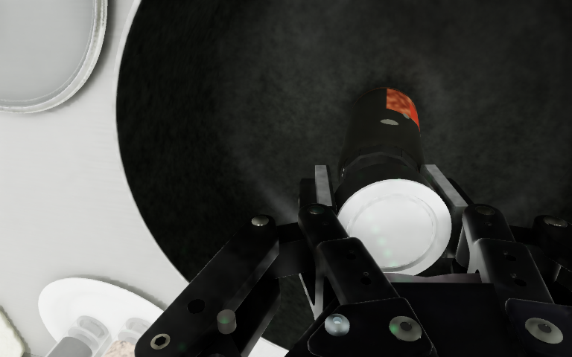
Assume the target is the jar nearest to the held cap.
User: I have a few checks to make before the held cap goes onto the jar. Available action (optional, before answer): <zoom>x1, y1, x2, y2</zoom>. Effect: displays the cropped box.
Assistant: <zoom>300, 70, 490, 260</zoom>
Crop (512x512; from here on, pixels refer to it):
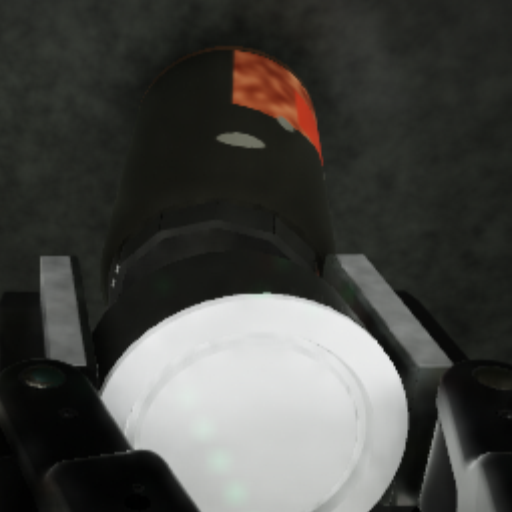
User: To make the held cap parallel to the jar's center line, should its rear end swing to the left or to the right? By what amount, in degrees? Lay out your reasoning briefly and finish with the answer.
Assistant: Leading end at [220, 381]
10 mm back along its center line: [235, 416]
If it were straight, that would be at [218, 424]
The difference has a component of 16.7 px to the right
At about 7.55 px/mm, that's 16.7 / 7.55 = 2.2 mm
Its rear end leans asin(2.2 / 10) = 13° that way, so its leading end points to the left
=> left, 13°
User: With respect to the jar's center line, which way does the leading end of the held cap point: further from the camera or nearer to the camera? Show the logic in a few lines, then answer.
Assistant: Leading end at [220, 381]
10 mm back along its center line: [235, 416]
If it were straight, that would be at [218, 424]
The difference has a component of 7.8 px nearer to the camera
At about 5.7 px/mm, that's 7.8 / 5.7 = 1.4 mm
Its rear end leans asin(1.4 / 10) = 8° that way, so its leading end points further from the camera
=> further
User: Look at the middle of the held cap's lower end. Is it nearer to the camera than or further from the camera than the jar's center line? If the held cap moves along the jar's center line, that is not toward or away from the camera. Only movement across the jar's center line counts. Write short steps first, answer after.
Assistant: Leading end at [220, 381], jar at [213, 313]
Gap along the axis ≈ 23.5 mm
Pushed straight on, it lands at [223, 297]
Its miss has a component of 17.0 px nearer to the camera
Scale that way ≈ 5.05 px/mm
Offset = 17.0 / 5.05 = 3.4 mm
=> nearer
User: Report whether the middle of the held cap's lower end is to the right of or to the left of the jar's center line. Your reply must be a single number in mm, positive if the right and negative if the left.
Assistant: 1.5
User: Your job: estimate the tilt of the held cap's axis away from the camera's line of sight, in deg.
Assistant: 31°
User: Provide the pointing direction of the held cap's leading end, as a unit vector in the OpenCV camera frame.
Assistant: [0.03, -0.40, 0.92]
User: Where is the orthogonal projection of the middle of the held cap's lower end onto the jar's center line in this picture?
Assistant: [208, 398]
